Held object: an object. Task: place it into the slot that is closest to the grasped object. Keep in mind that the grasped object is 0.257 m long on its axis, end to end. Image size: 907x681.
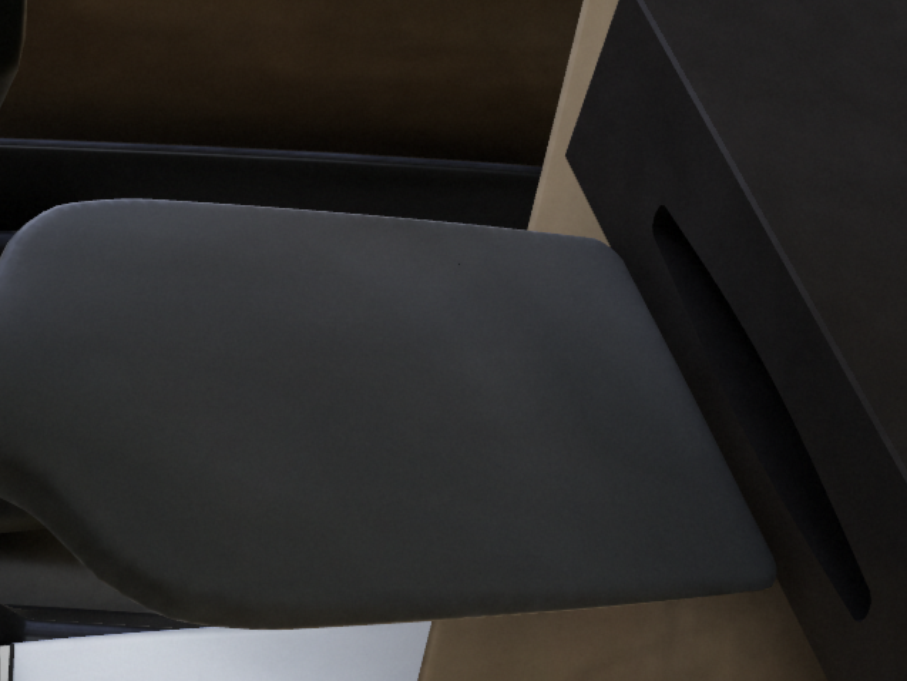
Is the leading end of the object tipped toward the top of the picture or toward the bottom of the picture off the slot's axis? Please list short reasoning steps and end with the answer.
Leading end at [695, 402]
50 mm back along its center line: [280, 403]
If it were straight, that would be at [268, 436]
The difference has a component of 31.1 px toward the top of the picture
At about 9.76 px/mm, that's 31.1 / 9.76 = 3.2 mm
Its rear end leans asin(3.2 / 50) = 4° that way, so its leading end points toward the bottom of the picture
Final answer: down
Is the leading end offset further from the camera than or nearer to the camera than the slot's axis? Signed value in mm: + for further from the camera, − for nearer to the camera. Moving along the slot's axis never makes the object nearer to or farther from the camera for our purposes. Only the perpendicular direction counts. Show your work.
Leading end at [695, 402], slot at [754, 399]
Gap along the axis ≈ 2.7 mm
Pushed straight in, it lands at [716, 400]
Its miss has a component of 38.1 px further from the camera
Scale that way ≈ 4.31 px/mm
Offset = 38.1 / 4.31 = 8.8 mm
Final answer: 8.8
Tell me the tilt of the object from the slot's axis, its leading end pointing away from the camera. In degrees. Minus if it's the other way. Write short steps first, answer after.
If it were straight, the object would be seen about 62° from end-on
It's seen about 58° from end-on
Its rear end leans 62 - 58 = 4° nearer to the camera, so its leading end points further from the camera
Final answer: 4
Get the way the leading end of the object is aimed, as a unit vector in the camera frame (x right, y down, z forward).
[0.85, -0.01, 0.53]
